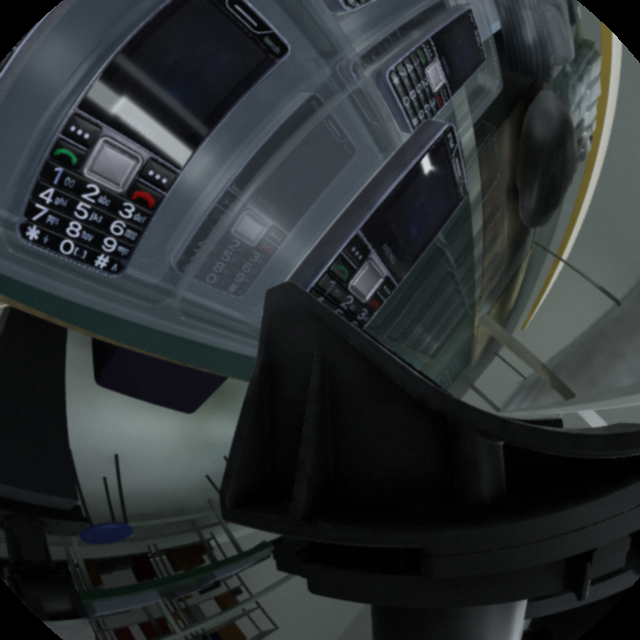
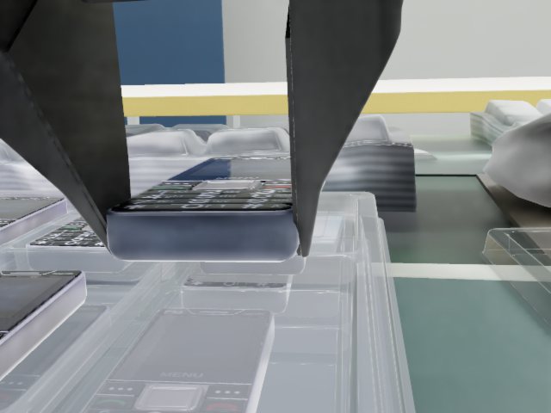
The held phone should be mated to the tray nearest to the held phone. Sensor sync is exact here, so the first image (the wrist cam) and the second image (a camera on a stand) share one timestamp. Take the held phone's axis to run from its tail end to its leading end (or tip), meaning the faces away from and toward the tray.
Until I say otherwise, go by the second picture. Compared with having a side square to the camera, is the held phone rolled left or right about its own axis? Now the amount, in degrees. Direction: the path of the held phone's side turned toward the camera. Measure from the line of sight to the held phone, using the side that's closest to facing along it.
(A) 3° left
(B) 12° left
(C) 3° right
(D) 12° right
B
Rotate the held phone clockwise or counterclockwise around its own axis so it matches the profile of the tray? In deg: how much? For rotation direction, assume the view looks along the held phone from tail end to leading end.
counterclockwise, 1°
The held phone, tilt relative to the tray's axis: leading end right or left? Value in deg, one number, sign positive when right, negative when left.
0
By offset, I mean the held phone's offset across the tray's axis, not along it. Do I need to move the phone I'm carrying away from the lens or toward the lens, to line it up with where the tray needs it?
I need to move it toward the lens.
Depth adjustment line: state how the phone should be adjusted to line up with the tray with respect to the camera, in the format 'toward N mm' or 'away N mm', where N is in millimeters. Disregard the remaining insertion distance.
toward 12.5 mm
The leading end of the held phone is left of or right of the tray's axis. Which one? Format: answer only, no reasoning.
right
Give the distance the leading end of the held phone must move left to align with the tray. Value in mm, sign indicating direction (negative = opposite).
2.9
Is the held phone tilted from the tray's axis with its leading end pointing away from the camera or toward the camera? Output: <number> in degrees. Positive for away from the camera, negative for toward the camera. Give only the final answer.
-1
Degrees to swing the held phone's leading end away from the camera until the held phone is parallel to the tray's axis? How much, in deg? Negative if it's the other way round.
1
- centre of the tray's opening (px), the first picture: (314, 229)
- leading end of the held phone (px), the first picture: (371, 233)
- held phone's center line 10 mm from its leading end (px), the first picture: (387, 242)
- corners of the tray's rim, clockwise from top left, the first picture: (364, 81), (414, 184), (279, 348), (171, 311)
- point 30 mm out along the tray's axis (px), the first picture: (352, 254)
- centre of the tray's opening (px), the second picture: (236, 314)
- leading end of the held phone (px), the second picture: (241, 217)
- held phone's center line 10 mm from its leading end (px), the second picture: (240, 189)
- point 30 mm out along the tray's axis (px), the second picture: (233, 227)
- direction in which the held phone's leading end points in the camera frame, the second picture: [0.03, 0.98, 0.19]
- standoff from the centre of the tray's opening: 30.3 mm
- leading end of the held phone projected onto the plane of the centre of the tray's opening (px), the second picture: (244, 301)
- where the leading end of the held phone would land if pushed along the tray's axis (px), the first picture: (330, 211)
